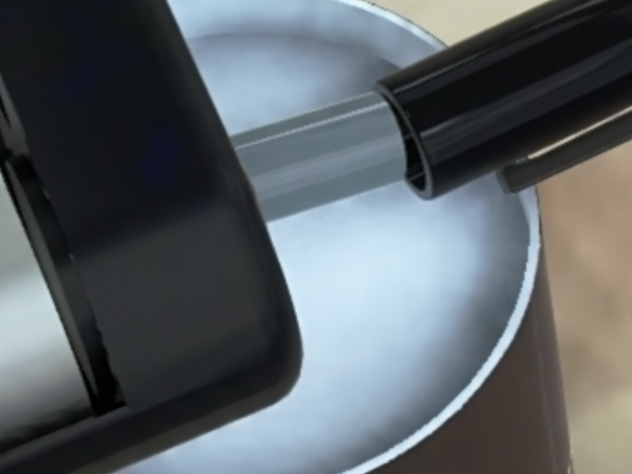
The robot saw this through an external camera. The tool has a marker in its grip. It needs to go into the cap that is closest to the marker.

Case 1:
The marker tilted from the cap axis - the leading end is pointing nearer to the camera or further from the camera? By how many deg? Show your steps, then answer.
Leading end at (386, 137)
10 mm back along its center line: (289, 167)
If it were straight, that would be at (292, 180)
The difference has a component of 1.5 px nearer to the camera
At about 2.15 px/mm, that's 1.5 / 2.15 = 0.7 mm
Its tail end leans asin(0.7 / 10) = 4° that way, so its leading end points further from the camera
Answer: Further, 4 degrees

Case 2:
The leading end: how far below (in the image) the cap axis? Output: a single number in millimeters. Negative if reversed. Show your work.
Leading end at (386, 137), cap at (400, 142)
Gap along the axis ≈ 1.9 mm
Pushed straight in, it lands at (403, 129)
Its miss has a component of 11.0 px toward the top of the picture
Scale that way ≈ 10.44 px/mm
Offset = 11.0 / 10.44 = 1.1 mm
Answer: -1.1

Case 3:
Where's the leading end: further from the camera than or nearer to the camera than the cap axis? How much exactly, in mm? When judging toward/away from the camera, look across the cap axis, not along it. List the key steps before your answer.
Leading end at (386, 137), cap at (400, 142)
Gap along the axis ≈ 1.9 mm
Pushed straight in, it lands at (403, 129)
Its miss has a component of 8.2 px nearer to the camera
Scale that way ≈ 2.68 px/mm
Offset = 8.2 / 2.68 = 3.1 mm
Answer: Nearer, 3.1 mm
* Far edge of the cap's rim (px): (388, 148)
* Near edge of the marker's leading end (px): (400, 131)
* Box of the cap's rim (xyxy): [375, 93, 426, 191]
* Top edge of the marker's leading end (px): (371, 92)
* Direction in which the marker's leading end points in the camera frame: [0.92, -0.30, 0.24]
